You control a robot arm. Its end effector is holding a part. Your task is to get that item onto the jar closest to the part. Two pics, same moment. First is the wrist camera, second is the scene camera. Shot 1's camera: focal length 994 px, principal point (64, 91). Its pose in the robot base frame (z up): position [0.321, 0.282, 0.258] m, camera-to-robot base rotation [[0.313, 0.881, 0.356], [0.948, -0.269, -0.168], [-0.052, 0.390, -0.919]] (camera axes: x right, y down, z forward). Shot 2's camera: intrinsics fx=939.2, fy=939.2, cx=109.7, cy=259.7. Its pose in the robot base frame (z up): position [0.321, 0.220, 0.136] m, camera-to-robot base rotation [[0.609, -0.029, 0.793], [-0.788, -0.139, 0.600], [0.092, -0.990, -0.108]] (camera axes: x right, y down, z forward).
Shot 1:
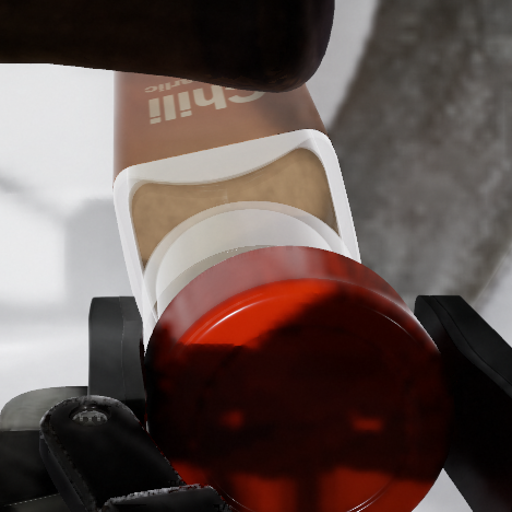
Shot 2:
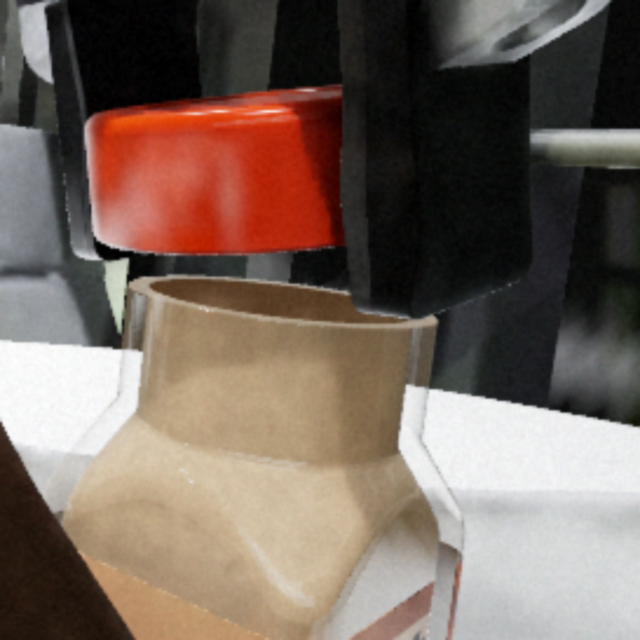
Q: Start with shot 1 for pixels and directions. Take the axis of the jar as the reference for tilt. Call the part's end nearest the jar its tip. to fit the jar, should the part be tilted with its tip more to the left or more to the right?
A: right

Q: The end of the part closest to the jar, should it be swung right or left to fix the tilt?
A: It should be swung right.

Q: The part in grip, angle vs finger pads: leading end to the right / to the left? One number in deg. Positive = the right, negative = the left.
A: 0

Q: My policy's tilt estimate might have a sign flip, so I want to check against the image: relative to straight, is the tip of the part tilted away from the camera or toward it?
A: The tip is tilted away from the camera.

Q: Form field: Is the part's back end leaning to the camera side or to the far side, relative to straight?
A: The back end leans 11° to the camera side.

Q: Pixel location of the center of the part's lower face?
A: (282, 377)

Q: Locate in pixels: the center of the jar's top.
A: (259, 343)

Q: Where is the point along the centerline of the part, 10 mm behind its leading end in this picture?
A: (296, 409)

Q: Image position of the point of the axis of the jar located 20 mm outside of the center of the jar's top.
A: (276, 427)

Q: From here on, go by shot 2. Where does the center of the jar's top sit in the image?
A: (278, 297)

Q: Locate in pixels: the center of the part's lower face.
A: (268, 219)

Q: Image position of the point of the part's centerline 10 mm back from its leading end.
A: (263, 140)

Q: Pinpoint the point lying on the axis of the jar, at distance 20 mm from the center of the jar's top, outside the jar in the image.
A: (296, 137)

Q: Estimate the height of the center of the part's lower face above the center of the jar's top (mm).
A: 9.6

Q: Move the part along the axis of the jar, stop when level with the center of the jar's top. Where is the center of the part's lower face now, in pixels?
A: (260, 294)

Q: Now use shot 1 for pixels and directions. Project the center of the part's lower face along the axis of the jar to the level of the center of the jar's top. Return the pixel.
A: (274, 339)
